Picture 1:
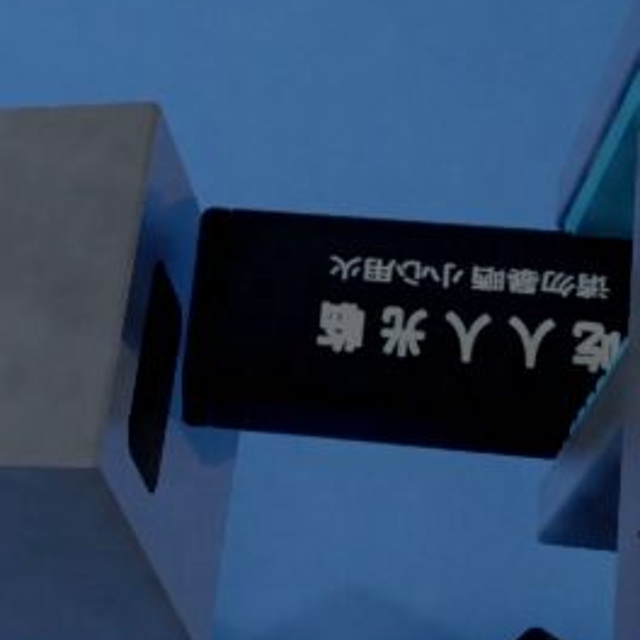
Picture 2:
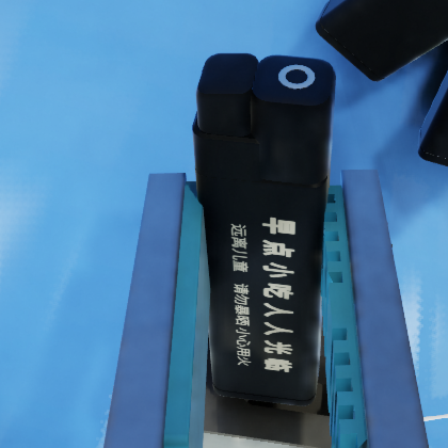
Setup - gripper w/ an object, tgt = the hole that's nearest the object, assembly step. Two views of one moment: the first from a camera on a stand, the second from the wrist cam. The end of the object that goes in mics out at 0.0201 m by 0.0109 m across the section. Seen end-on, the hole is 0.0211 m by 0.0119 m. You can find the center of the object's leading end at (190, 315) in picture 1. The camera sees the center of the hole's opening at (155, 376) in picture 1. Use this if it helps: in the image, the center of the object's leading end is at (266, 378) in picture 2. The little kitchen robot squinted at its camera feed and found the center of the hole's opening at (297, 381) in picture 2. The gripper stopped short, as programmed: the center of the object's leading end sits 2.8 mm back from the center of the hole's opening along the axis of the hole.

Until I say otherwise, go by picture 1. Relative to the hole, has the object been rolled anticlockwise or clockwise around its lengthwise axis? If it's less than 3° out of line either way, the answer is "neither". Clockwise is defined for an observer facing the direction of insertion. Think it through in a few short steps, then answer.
Across its leading end, its midline runs from (178, 407) to (201, 225)
Matched to the hole, that would run from (178, 407) to (201, 226)
So it's rolled about 0°
Answer: neither
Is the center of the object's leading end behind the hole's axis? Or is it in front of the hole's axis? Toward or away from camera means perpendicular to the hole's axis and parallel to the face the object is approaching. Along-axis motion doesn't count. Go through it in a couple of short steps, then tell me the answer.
Picture 1: leading end at (190, 315), hole at (155, 376)
Picture 2: leading end at (266, 378), hole at (297, 381)
Let g be the gap along the axis, d the offset away from picture 1's camera, and s the offset downward in picture 1
s ≈ -5.9 mm
In picture 1 it looks 3.2 mm out along the axis: 0.96 g + 0.26 d = 3.2
In picture 2 it looks 0.3 mm out along the axis: 0.33 g + 0.86 d + 0.38 s = 0.3
Solving: g = 2.8 mm, d = 1.9 mm
Answer: behind
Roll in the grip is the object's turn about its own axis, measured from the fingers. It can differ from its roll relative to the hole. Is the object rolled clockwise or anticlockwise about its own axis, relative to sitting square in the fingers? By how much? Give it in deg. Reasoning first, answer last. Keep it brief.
Across its leading end, its midline runs from (178, 407) to (201, 225)
Square in the fingers, that would run from (178, 414) to (201, 218)
So it's rolled about 9° clockwise
Answer: 9° clockwise
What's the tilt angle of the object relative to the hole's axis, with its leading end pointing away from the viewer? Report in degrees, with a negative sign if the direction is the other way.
-11
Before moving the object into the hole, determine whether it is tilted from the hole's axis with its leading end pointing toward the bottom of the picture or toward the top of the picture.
up
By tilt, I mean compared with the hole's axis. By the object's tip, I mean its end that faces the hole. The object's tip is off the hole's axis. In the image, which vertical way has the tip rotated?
Up
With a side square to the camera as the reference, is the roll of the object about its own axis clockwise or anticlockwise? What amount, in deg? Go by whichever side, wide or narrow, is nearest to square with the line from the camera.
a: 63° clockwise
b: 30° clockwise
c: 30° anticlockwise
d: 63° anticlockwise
b
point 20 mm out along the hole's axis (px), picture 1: (370, 378)
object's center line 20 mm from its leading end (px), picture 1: (408, 332)
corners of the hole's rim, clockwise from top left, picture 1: (157, 249), (184, 313), (154, 503), (124, 445)
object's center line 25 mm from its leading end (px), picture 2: (265, 301)
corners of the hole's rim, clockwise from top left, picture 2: (250, 345), (353, 359), (347, 418), (240, 403)
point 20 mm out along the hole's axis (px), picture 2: (298, 343)
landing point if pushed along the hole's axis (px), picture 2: (266, 383)
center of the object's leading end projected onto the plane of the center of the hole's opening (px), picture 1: (161, 315)
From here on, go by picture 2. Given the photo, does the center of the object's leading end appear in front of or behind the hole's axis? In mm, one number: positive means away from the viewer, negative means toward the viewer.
-0.4
